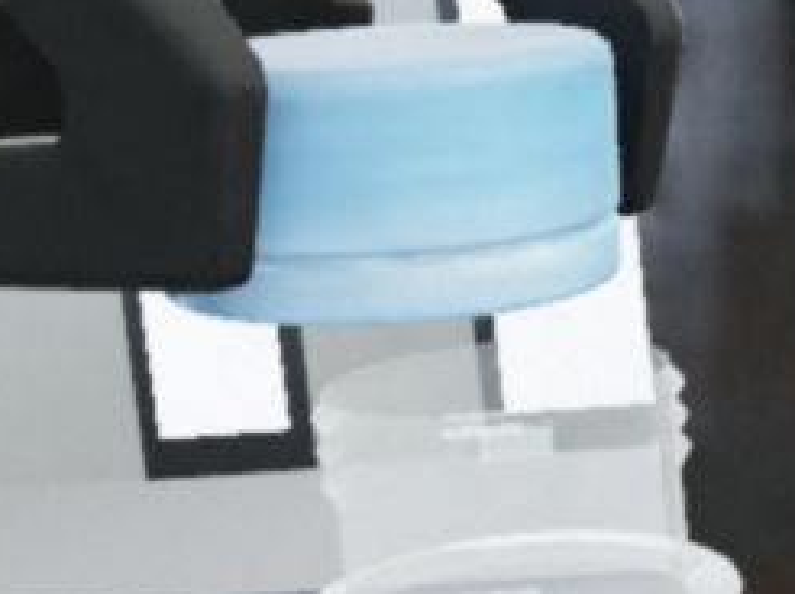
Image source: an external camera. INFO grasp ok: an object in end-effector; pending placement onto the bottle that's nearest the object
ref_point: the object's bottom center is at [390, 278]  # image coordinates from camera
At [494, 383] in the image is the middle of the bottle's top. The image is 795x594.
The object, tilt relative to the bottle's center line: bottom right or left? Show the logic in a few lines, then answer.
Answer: Bottom at [390, 278]
10 mm back along its center line: [382, 130]
If it were straight, that would be at [372, 130]
The difference has a component of 9.7 px right
At about 15.16 px/mm, that's 9.7 / 15.16 = 0.6 mm
Its top leans asin(0.6 / 10) = 3° that way, so its bottom points left
Answer: left

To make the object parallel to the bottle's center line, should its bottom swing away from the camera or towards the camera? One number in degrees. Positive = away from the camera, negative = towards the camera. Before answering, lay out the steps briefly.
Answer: If it were straight, the object would be seen about 81° from end-on
It's seen about 79° from end-on
Its top leans 81 - 79 = 2° towards the camera, so its bottom points away from the camera
Answer: -2

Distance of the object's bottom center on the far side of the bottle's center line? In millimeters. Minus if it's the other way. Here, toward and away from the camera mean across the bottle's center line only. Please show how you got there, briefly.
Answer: Bottom at [390, 278], bottle at [494, 383]
Gap along the axis ≈ 10.3 mm
Pushed straight on, it lands at [408, 428]
Its miss has a component of 35.4 px towards the camera
Scale that way ≈ 2.95 px/mm
Offset = 35.4 / 2.95 = 12.0 mm
Answer: -12.0

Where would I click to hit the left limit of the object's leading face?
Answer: [162, 291]

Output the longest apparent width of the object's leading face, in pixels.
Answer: 460 px

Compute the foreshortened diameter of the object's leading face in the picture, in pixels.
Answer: 90 px

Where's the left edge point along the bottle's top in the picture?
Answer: [309, 404]

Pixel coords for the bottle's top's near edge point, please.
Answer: [502, 422]

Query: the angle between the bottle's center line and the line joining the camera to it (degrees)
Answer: 79 deg

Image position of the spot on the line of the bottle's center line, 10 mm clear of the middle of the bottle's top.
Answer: [478, 247]

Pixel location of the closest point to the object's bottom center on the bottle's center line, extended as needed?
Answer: [478, 243]
